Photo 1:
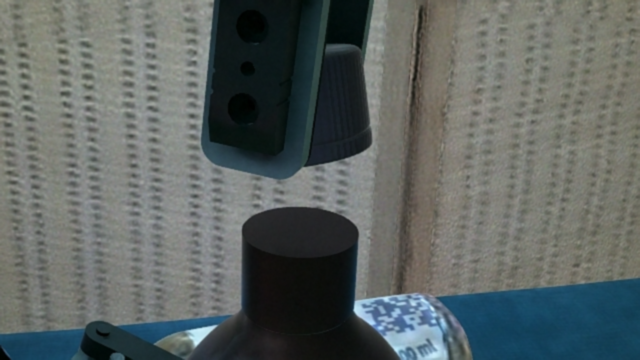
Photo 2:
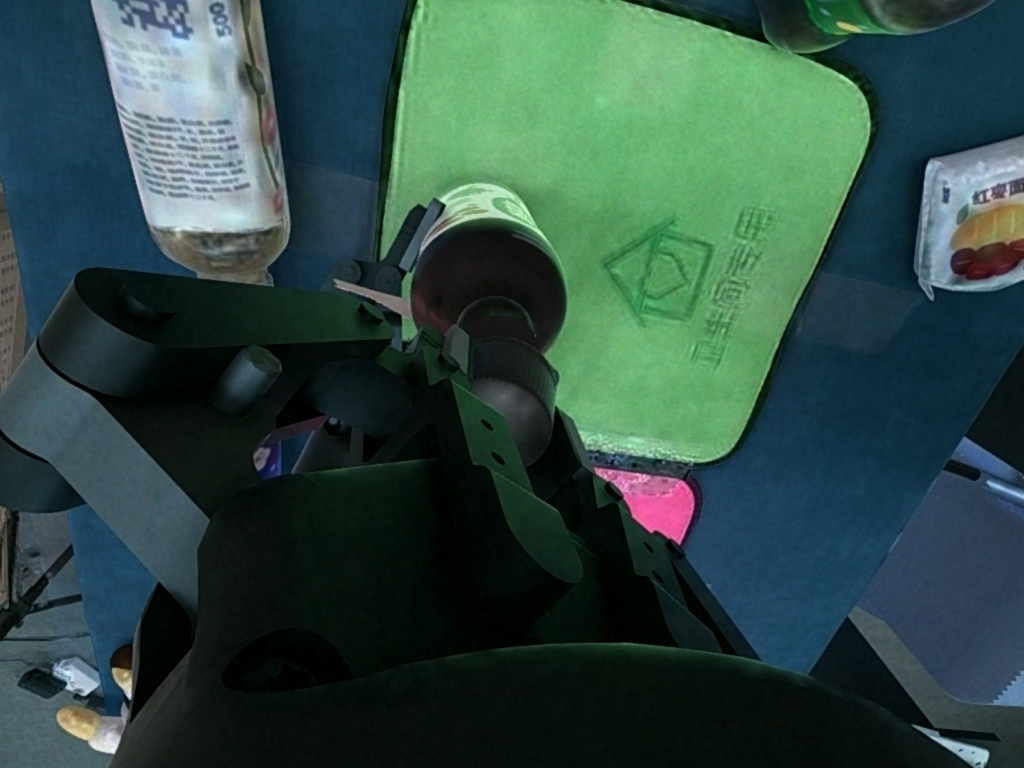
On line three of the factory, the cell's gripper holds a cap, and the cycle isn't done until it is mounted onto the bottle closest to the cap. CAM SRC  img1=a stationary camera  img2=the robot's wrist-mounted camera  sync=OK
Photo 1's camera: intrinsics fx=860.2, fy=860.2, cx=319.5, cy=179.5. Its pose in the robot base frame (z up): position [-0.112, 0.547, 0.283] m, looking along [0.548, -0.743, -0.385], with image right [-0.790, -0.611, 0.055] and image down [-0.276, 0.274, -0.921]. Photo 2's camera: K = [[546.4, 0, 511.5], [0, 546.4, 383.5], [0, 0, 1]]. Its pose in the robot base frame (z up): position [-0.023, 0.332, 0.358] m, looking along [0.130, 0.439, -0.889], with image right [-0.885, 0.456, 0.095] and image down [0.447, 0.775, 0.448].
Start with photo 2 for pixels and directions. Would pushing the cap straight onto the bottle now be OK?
No. Tilt the cap's rear end 12 deg right and 4 deg closer to the camera, pivoting on its leading end. Shift the cap 0.6 mm closer to the camera. Then slide it straight on.
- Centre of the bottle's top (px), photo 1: (300, 230)
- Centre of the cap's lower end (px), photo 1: (301, 152)
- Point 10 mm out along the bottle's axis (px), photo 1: (302, 191)
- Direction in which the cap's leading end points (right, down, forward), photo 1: [0.11, 0.96, 0.25]
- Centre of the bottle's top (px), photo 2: (497, 355)
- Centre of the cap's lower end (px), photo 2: (501, 384)
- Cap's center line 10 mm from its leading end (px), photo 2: (497, 402)
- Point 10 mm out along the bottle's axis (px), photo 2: (500, 368)
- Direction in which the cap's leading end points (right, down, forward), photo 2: [0.10, -0.53, 0.84]
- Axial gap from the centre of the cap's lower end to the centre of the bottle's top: 19.8 mm
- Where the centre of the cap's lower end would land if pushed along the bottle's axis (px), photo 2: (496, 357)
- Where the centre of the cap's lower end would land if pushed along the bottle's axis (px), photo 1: (297, 230)

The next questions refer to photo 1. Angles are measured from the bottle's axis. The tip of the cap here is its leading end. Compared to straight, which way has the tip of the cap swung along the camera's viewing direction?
Toward the camera
